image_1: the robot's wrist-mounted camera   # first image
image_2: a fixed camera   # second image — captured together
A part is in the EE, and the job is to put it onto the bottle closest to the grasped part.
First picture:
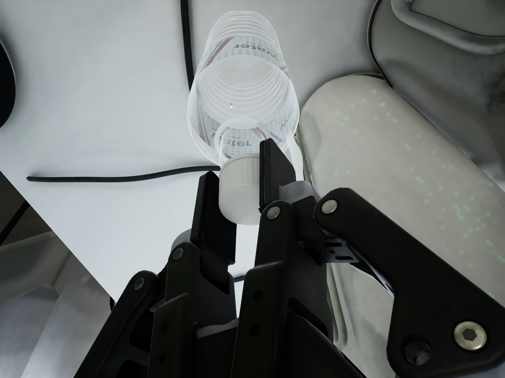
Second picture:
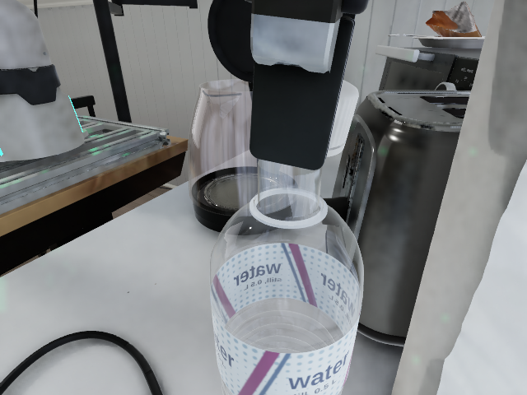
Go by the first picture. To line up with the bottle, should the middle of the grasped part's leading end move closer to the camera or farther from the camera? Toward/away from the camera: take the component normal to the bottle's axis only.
closer
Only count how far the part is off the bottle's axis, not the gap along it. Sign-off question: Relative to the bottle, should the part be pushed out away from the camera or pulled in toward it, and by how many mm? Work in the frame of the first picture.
In toward the camera, 2.4 mm
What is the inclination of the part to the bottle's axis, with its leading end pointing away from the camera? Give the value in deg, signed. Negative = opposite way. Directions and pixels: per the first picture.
-11
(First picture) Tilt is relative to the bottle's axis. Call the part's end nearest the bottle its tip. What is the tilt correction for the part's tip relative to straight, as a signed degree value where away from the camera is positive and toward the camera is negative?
+11°
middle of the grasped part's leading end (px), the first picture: [250, 176]
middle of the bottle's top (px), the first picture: [242, 161]
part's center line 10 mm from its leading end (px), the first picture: [251, 192]
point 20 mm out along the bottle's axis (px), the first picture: [242, 186]
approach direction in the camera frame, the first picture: [-0.02, -0.59, 0.81]
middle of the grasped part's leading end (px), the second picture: [303, 137]
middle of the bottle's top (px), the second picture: [289, 162]
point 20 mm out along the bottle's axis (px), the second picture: [292, 102]
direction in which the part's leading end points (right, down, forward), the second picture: [-0.13, 0.81, 0.58]
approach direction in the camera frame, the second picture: [0.00, 0.89, 0.46]
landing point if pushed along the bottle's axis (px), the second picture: [301, 161]
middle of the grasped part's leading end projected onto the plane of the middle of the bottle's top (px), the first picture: [250, 165]
